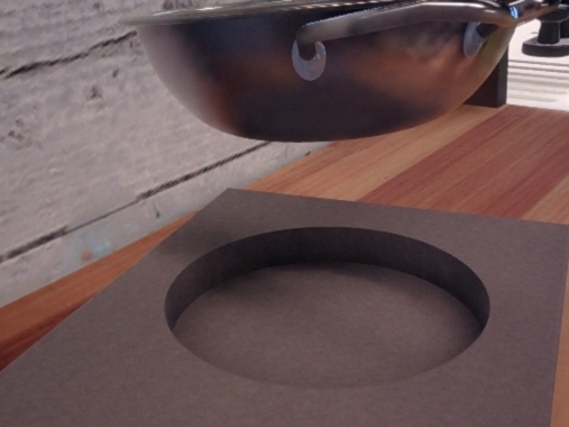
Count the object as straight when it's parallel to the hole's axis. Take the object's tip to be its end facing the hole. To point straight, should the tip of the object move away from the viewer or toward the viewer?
away
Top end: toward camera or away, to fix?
toward
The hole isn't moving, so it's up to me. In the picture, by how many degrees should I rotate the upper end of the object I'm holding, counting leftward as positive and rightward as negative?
-2.4°
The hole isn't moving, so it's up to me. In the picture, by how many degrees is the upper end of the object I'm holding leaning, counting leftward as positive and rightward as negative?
2.4°
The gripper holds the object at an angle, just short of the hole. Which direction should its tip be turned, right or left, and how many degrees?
Left, 2.4 degrees
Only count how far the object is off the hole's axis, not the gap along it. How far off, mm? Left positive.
-2 mm
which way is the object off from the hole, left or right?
right
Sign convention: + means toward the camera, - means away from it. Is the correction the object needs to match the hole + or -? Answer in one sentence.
The correction is +.
